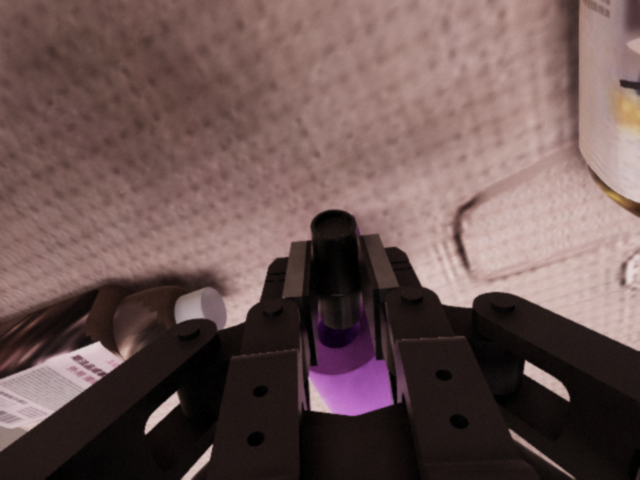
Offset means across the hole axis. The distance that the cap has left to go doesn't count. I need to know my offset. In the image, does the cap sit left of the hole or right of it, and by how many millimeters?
Right of it, 3.4 mm

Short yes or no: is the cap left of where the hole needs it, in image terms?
No

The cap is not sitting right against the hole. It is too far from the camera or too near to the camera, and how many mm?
Too far from the camera, by 2.4 mm.

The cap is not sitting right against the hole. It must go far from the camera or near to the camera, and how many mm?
Near to the camera, by 2.4 mm.

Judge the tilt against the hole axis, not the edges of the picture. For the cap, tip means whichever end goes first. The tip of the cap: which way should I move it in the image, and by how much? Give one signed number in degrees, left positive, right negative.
-11°

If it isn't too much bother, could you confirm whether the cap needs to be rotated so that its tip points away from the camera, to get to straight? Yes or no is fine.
No

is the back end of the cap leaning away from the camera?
no

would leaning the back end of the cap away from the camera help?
yes
